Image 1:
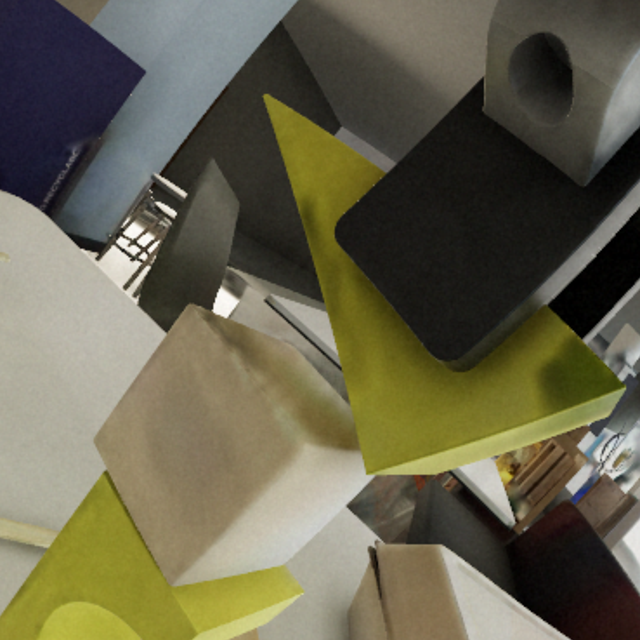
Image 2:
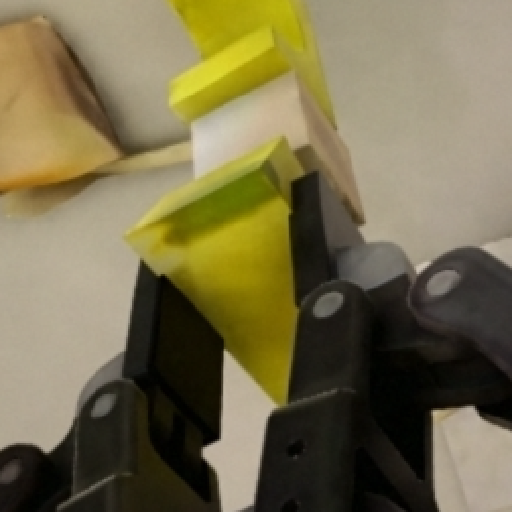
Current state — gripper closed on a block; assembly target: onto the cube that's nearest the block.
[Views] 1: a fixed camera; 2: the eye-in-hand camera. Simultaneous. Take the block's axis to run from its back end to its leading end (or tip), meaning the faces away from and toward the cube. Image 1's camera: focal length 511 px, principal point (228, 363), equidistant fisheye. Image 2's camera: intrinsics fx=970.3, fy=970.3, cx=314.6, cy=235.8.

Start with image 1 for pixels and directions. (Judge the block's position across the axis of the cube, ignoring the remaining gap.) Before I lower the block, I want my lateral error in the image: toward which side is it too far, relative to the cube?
The left.
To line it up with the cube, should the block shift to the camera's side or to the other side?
the camera's side
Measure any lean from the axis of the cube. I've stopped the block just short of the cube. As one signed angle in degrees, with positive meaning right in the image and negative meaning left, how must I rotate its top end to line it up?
-25°
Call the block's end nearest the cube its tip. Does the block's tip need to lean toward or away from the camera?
It needs to lean toward the camera.
